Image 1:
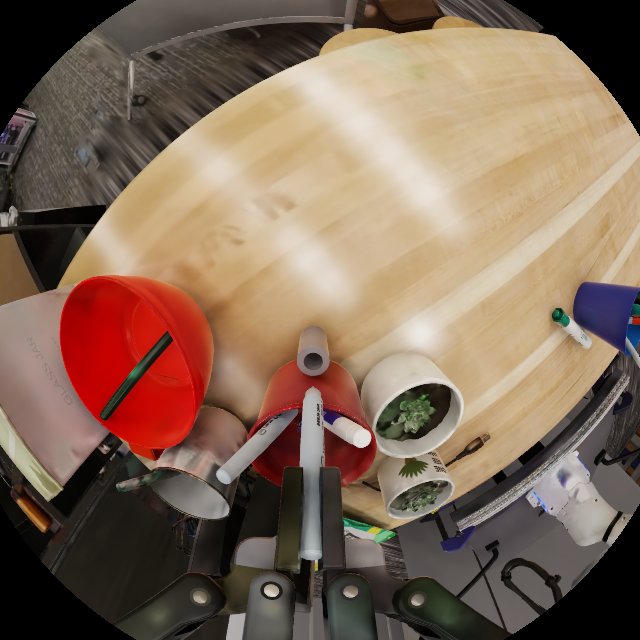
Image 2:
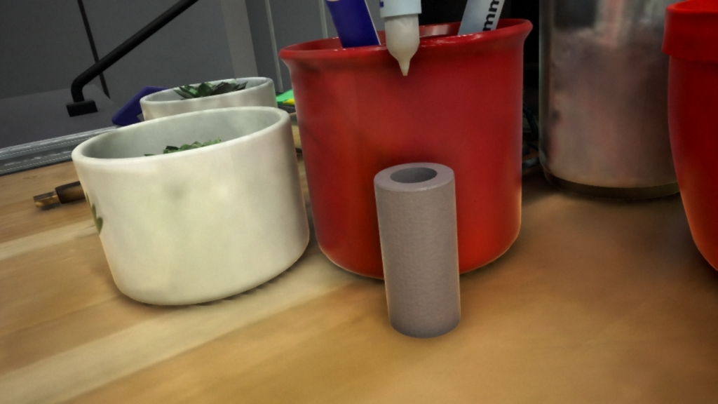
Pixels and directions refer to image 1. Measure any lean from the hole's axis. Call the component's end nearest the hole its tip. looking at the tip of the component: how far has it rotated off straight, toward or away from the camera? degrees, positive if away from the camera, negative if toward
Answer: -2°
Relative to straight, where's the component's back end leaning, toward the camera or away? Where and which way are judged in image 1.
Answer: It's leaning away from the camera.
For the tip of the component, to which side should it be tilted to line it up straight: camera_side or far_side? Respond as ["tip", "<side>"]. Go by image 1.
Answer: ["tip", "far_side"]
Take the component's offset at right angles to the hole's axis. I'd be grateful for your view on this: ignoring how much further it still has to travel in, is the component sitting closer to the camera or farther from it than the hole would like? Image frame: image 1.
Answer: farther
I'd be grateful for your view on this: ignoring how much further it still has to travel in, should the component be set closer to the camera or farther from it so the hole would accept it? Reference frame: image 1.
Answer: closer
